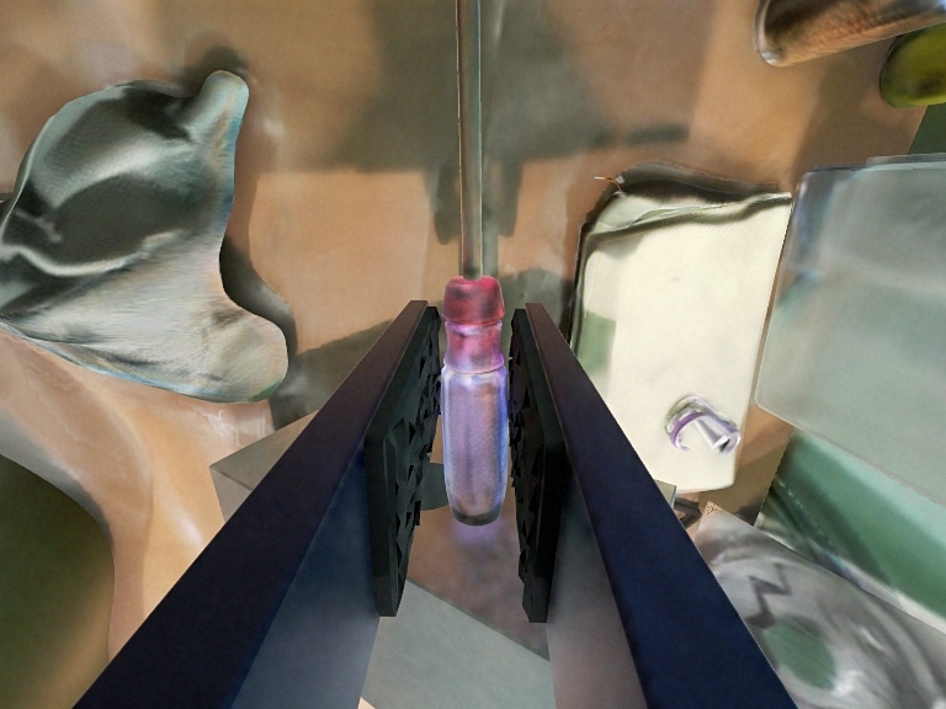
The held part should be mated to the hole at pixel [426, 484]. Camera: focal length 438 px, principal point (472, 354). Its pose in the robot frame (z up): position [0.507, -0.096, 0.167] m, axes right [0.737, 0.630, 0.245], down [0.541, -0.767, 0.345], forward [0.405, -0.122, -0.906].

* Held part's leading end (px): (476, 511)
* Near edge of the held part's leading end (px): (479, 530)
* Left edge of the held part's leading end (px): (451, 513)
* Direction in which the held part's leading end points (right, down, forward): [0.02, 0.93, 0.36]
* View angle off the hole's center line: 52.6 deg
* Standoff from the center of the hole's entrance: 1.4 mm
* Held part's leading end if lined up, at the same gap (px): (426, 480)
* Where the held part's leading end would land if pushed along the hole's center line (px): (476, 516)
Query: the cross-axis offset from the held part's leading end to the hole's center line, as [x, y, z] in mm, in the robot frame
[-7.4, -6.7, -15.3]
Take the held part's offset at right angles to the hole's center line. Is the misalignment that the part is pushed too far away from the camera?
No
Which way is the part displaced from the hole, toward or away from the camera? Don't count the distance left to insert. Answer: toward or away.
toward
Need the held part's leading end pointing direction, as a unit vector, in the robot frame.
[0.66, -0.75, 0.00]
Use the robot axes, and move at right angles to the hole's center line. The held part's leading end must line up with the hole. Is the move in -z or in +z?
-z
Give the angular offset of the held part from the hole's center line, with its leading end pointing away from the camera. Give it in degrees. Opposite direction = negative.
+0.2
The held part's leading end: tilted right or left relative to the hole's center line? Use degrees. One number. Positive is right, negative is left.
-0.4
